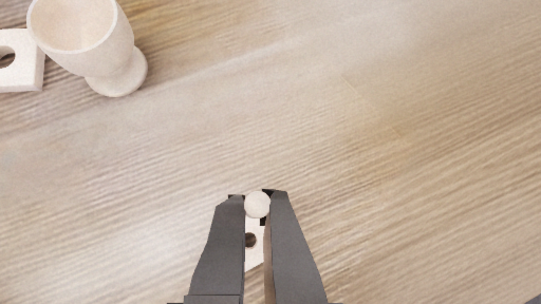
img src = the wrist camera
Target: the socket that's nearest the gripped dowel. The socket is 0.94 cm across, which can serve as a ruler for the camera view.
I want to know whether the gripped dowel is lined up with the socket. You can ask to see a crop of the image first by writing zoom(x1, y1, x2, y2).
zoom(190, 150, 310, 270)
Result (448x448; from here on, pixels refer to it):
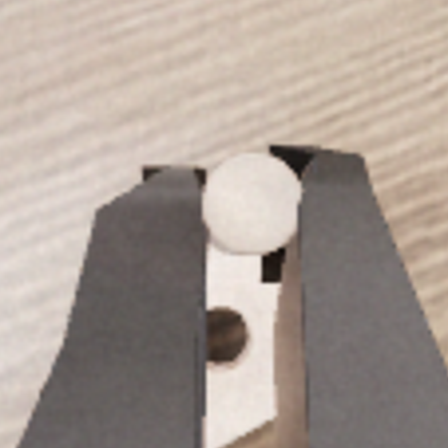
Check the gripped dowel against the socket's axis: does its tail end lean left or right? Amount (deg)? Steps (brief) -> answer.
Leading end at (234, 220)
30 mm back along its center line: (242, 208)
If it were straight, that would be at (240, 203)
The difference has a component of 2.3 px right
At about 9.61 px/mm, that's 2.3 / 9.61 = 0.2 mm
Its tail end leans asin(0.2 / 30) = 0° that way
Answer: 0 deg
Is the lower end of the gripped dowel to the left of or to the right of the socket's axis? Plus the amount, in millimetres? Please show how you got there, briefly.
Leading end at (234, 220), socket at (220, 338)
Gap along the axis ≈ 35.4 mm
Pushed straight in, it lands at (230, 233)
Its miss has a component of 8.1 px right
Scale that way ≈ 6.31 px/mm
Offset = 8.1 / 6.31 = 1.3 mm
Answer: right, 1.3 mm
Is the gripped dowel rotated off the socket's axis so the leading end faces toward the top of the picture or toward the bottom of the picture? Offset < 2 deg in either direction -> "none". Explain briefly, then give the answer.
Leading end at (234, 220)
30 mm back along its center line: (242, 208)
If it were straight, that would be at (240, 203)
The difference has a component of 4.8 px toward the bottom of the picture
At about 9.65 px/mm, that's 4.8 / 9.65 = 0.5 mm
Its tail end leans asin(0.5 / 30) = 1° that way, so its leading end points toward the top of the picture
Answer: none
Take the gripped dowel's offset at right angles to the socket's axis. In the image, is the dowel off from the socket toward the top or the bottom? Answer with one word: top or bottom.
top
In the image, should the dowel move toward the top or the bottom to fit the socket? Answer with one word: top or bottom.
bottom
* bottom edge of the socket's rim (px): (220, 371)
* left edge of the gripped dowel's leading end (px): (200, 220)
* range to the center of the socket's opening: 18.4 cm
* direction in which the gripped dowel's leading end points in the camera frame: [-0.08, 0.23, 0.97]
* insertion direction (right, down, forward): [-0.08, 0.24, 0.97]
